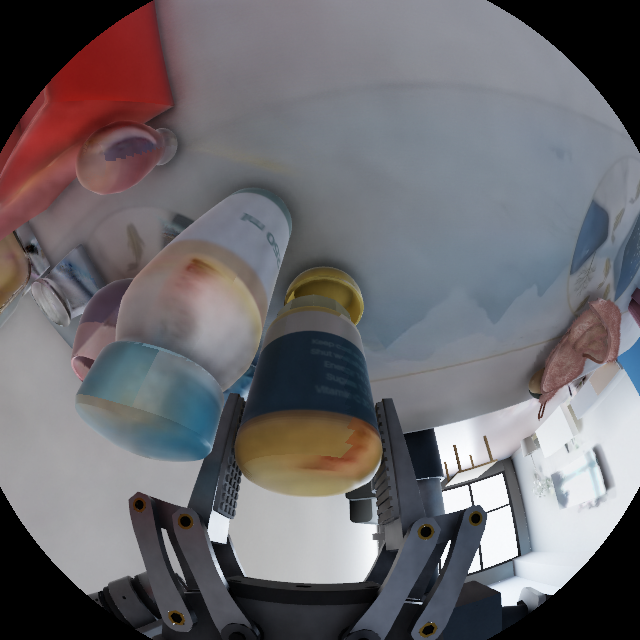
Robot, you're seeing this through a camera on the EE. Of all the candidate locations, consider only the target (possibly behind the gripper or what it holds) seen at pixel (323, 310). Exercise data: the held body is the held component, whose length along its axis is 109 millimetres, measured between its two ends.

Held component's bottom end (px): (313, 328)
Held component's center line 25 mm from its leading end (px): (312, 351)
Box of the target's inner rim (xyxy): [286, 279, 360, 336]
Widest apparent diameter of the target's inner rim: 73 px
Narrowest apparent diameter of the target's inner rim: 57 px
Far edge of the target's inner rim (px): (322, 337)
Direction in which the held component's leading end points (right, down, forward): [0.01, -0.56, 0.83]
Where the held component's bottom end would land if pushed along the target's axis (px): (314, 311)
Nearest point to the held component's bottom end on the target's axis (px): (323, 327)

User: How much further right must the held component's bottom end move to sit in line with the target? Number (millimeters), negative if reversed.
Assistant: 6.9

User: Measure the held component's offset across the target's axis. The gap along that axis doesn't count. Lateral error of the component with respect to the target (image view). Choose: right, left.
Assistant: Left

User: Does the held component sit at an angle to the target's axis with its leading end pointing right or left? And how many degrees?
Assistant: 0°

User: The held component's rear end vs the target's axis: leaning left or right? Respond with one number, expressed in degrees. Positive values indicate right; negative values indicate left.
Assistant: 0

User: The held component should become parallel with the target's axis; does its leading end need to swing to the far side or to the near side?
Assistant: Near side
